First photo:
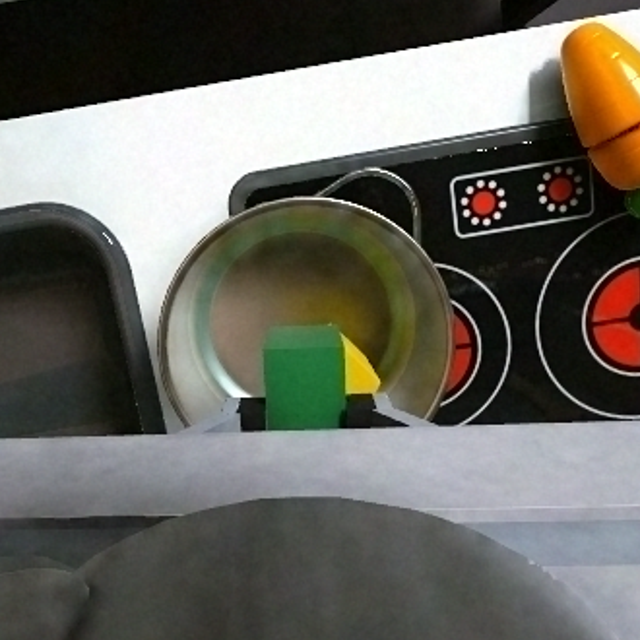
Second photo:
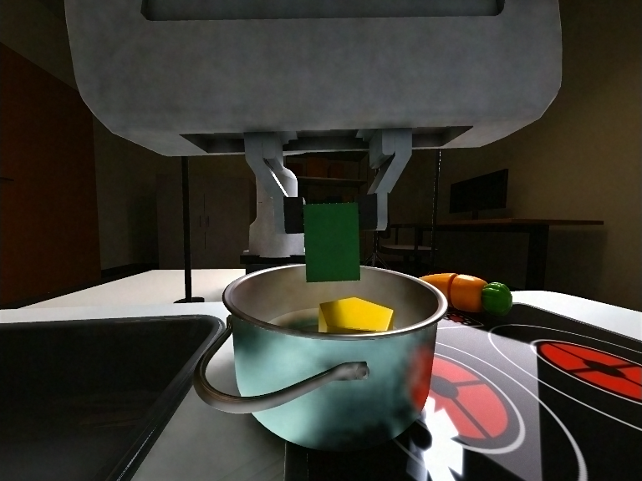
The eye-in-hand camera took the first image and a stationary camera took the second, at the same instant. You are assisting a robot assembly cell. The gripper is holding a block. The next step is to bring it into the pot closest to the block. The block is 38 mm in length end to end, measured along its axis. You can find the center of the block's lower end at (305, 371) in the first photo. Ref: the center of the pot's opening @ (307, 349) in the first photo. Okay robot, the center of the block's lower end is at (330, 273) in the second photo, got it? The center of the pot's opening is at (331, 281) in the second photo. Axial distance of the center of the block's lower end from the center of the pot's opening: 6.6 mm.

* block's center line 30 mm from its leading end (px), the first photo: (305, 396)
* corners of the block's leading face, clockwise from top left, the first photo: (270, 326), (337, 324), (340, 416), (274, 418)
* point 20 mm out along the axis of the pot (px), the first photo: (310, 363)
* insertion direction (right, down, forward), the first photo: [-0.01, -0.18, 0.98]
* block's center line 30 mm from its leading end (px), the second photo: (328, 221)
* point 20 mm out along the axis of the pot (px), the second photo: (332, 249)
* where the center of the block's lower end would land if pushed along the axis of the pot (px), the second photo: (330, 284)
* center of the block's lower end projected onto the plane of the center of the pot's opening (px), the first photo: (304, 367)

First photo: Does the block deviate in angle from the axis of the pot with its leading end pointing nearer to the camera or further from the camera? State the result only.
further

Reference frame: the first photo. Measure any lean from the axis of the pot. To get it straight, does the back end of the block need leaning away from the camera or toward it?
Away from the camera

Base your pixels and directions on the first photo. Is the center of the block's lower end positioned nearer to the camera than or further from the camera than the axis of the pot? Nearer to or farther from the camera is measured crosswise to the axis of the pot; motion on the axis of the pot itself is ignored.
further

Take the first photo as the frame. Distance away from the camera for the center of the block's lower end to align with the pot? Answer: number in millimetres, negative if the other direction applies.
-7

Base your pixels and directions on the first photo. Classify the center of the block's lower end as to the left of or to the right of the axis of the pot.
left

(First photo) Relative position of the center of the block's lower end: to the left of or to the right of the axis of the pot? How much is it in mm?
left, 2 mm

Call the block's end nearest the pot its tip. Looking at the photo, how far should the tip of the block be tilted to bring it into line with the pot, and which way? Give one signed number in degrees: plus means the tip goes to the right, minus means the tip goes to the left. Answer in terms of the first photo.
-3°

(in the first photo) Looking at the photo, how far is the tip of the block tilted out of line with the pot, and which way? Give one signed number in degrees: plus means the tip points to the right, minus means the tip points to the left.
3°
